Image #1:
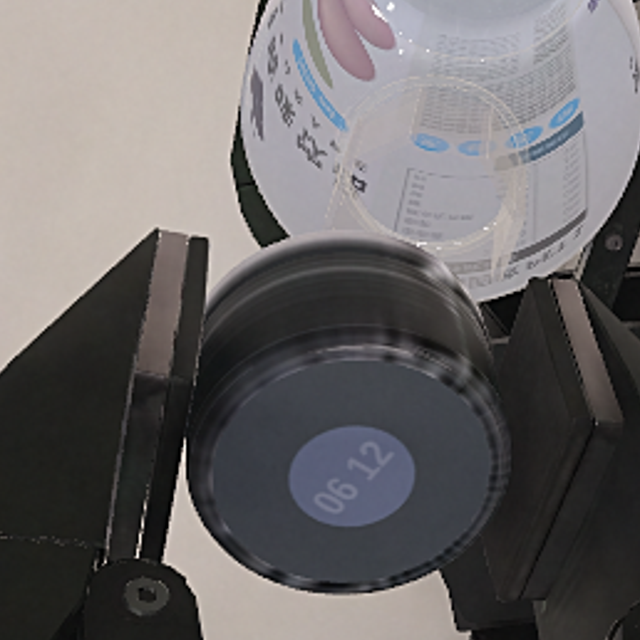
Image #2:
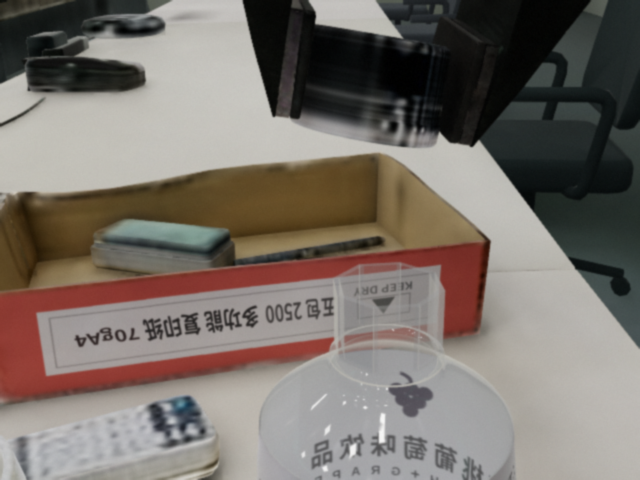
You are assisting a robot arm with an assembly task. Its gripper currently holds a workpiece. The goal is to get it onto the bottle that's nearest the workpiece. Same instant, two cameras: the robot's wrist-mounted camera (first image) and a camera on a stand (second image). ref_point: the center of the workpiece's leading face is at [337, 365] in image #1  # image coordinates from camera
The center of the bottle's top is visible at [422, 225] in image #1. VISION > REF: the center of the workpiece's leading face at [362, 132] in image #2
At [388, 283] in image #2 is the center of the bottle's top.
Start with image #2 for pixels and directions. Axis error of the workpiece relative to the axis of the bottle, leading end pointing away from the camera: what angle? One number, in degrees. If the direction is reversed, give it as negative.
-8
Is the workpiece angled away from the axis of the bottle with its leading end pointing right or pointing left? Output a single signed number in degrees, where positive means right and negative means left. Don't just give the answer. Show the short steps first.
Leading end at [362, 132]
20 mm back along its center line: [380, 36]
If it were straight, that would be at [362, 35]
The difference has a component of 17.5 px right
At about 4.89 px/mm, that's 17.5 / 4.89 = 3.6 mm
Its back end leans asin(3.6 / 20) = 10° that way, so its leading end points left
Final answer: -10
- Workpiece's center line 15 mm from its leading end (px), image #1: [348, 446]
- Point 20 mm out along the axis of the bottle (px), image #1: [407, 304]
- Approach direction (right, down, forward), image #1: [0.15, -0.38, 0.91]
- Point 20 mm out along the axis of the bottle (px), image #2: [389, 202]
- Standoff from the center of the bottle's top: 36.1 mm
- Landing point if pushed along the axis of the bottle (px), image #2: [362, 284]
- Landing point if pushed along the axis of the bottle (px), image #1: [378, 212]
